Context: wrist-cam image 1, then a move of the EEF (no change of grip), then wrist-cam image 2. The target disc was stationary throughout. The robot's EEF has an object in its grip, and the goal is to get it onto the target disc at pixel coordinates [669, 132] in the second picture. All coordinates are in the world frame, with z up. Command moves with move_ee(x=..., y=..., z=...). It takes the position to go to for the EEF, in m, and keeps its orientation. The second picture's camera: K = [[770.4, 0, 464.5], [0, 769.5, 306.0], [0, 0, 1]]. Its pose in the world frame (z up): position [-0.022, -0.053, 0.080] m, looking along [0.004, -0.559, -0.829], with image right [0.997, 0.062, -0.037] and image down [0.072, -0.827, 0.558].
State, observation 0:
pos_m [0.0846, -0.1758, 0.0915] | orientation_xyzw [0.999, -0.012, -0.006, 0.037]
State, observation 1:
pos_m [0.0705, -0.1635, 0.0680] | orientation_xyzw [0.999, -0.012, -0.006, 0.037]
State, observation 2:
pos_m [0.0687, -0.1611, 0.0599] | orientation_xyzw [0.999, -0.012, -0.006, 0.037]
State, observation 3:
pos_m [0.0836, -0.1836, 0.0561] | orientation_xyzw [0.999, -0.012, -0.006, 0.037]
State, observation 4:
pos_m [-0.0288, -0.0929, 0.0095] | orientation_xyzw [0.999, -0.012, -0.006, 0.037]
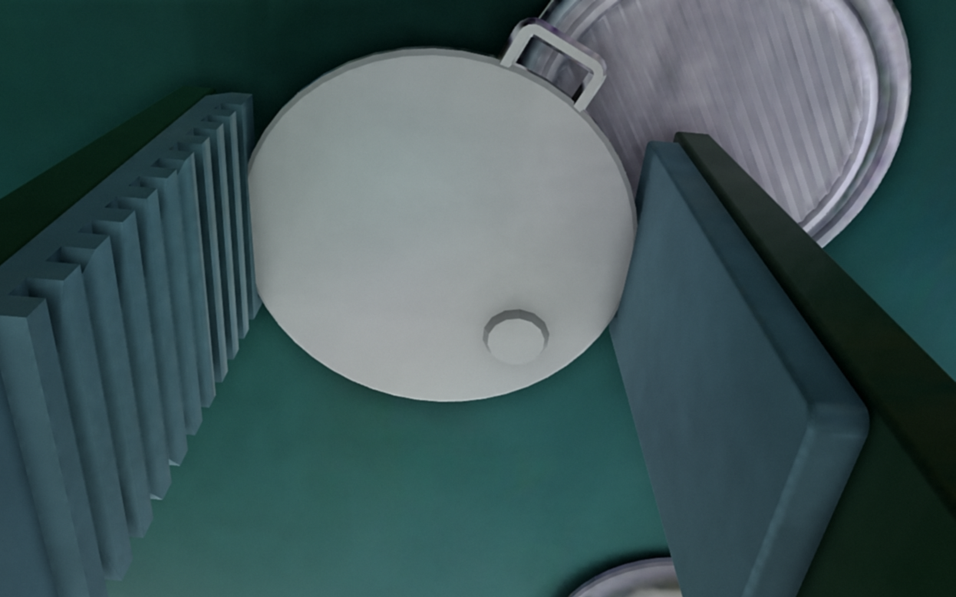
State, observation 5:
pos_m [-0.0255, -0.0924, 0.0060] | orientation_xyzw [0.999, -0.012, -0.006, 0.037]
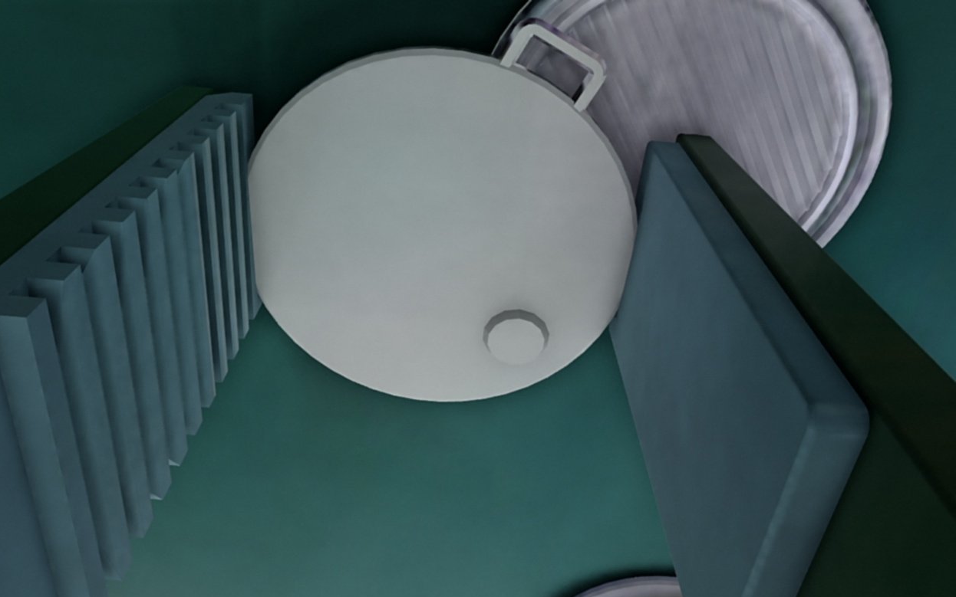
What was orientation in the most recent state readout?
[0.999, -0.012, -0.006, 0.037]
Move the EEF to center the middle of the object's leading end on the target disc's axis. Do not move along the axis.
move_ee(x=-0.0038, y=-0.0809, z=0.0060)
